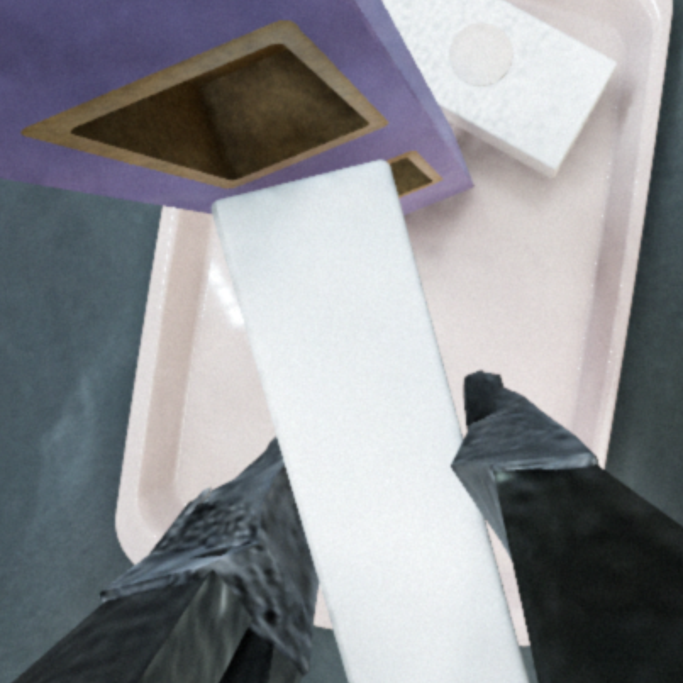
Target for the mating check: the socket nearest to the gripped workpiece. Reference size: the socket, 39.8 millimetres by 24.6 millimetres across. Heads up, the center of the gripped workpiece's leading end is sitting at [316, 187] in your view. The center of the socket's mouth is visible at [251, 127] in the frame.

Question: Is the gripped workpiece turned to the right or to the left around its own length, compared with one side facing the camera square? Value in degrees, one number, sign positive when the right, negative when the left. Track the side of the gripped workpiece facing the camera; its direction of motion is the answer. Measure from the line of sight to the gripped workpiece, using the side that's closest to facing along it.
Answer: -5.1
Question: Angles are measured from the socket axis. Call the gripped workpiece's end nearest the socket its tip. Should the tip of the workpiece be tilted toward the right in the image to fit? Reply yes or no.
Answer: no
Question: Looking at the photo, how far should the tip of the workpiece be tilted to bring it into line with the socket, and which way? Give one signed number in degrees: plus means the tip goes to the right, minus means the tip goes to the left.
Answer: -5.1°
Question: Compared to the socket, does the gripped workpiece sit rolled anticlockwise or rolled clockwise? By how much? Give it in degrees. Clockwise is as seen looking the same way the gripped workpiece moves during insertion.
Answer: 10.1° clockwise
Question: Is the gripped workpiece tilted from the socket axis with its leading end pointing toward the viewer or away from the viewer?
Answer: Toward
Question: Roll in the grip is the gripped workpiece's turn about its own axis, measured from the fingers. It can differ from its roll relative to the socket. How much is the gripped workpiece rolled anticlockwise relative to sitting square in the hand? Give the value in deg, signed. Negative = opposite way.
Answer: -9.2
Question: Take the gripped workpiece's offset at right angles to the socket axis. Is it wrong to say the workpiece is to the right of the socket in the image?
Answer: No
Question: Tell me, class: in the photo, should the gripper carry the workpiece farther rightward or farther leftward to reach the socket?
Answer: It should carry it farther leftward.
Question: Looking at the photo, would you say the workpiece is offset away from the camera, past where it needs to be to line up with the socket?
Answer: Yes
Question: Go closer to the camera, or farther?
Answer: Closer.
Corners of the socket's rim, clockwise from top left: [64, 131], [280, 41], [371, 124], [233, 181]
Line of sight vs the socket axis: 71.2°
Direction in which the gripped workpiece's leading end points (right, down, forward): [-0.25, -0.96, -0.07]
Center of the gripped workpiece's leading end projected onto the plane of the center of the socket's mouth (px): [294, 131]
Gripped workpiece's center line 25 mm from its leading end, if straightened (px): [377, 350]
